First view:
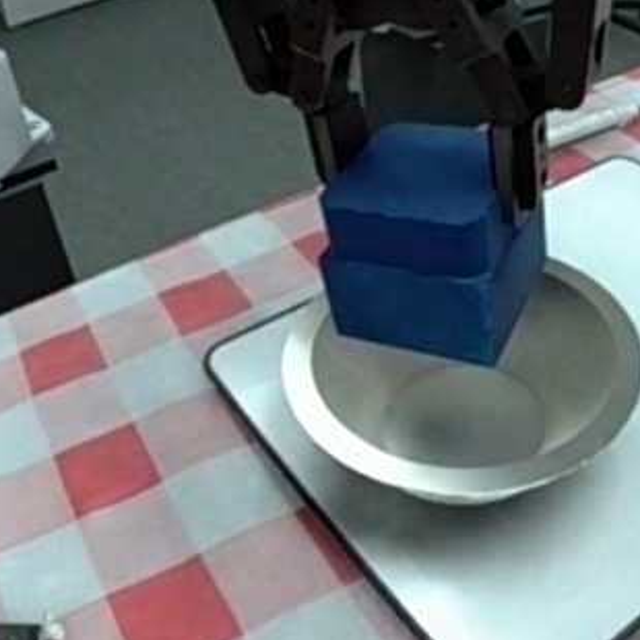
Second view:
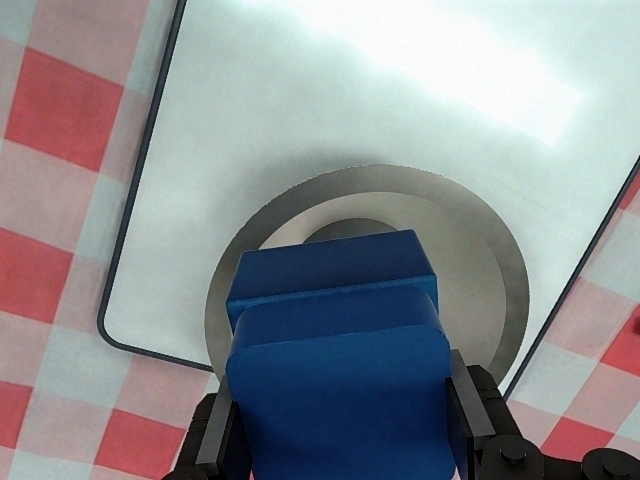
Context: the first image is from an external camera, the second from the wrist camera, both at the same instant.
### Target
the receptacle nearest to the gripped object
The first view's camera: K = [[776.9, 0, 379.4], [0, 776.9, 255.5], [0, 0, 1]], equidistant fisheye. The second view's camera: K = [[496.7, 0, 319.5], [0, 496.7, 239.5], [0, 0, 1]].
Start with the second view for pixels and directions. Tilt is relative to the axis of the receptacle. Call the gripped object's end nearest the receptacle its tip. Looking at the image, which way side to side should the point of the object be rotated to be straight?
Left
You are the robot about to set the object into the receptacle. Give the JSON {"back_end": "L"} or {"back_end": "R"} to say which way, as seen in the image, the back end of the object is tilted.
{"back_end": "L"}
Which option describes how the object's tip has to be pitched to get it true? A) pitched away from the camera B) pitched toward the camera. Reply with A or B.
A
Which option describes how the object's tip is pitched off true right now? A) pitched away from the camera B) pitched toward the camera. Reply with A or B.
B
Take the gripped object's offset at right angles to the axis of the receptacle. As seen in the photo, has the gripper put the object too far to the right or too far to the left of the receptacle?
It has put it too far to the left.
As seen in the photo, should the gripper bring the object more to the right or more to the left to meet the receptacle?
It should bring it more to the right.
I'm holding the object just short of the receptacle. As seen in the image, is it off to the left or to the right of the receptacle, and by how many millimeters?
To the left, 11.0 mm
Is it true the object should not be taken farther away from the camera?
No
